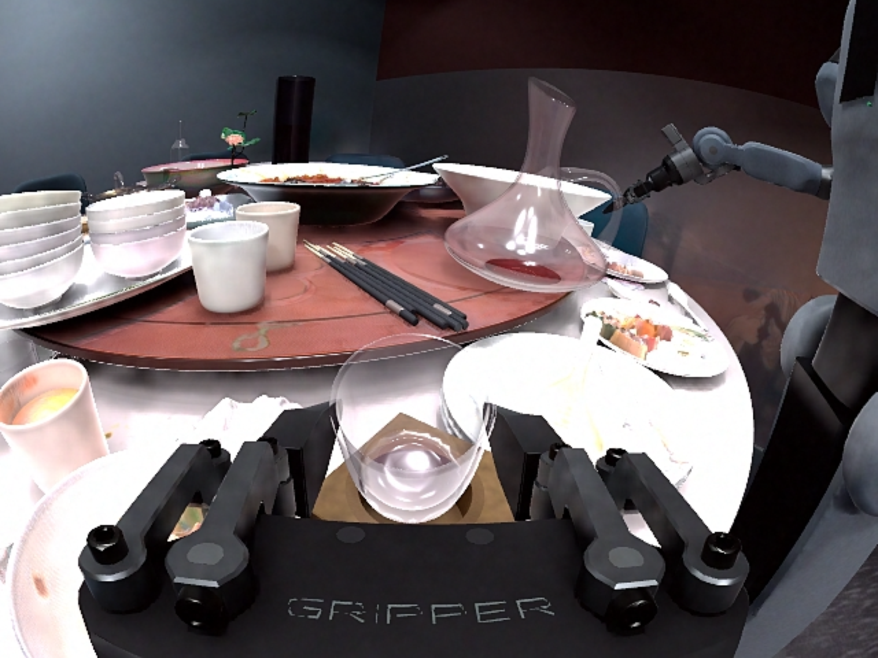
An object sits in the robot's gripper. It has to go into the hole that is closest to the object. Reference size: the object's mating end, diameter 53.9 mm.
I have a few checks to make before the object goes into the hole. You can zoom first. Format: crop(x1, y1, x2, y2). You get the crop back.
crop(300, 320, 620, 640)
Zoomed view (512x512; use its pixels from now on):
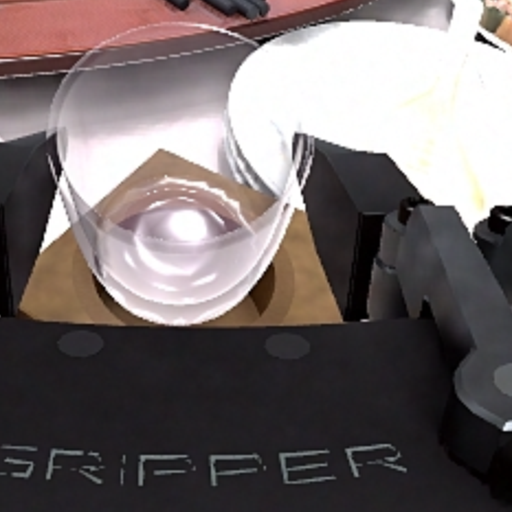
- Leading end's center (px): [177, 246]
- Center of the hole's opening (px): [184, 269]
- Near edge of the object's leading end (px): [169, 326]
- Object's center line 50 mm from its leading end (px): [179, 167]
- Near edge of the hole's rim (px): [176, 342]
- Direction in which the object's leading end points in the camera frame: [-0.07, 0.66, 0.75]
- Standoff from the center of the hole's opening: 10.3 mm
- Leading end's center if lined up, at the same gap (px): [187, 246]
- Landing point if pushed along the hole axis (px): [175, 268]

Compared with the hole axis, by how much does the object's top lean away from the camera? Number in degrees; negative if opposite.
-22

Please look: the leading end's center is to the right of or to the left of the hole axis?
Left
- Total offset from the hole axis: 2.7 mm
